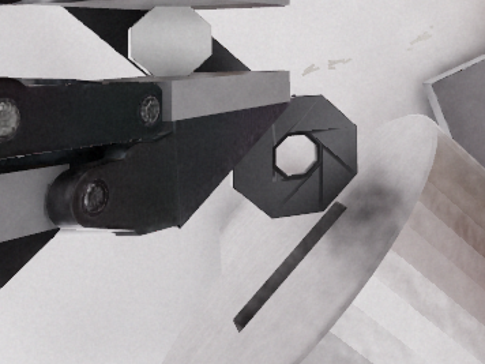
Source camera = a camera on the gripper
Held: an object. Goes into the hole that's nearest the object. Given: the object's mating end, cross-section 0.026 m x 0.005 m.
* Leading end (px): (338, 190)
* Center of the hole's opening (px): (290, 262)
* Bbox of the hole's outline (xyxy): [232, 200, 347, 333]
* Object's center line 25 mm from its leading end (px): (253, 119)
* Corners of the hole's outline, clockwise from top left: (336, 200), (347, 207), (239, 333), (232, 319)
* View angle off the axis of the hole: 73°
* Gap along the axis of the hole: 2.1 mm
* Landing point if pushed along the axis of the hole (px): (345, 196)
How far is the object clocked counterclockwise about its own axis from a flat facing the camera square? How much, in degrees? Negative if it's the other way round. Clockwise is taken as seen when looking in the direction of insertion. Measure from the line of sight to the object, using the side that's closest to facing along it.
3
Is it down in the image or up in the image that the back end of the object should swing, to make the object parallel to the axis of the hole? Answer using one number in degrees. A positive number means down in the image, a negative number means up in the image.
0
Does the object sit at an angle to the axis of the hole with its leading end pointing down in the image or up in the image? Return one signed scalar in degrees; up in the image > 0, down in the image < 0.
0
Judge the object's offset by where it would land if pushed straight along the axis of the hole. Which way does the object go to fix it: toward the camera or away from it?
Toward the camera, 1.7 mm.
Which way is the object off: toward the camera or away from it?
Away from the camera, 1.7 mm.
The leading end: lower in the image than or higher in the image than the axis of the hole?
Higher
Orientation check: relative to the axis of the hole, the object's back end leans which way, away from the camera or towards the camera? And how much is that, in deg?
0°
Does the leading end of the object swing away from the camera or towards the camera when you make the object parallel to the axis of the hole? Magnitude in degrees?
0°
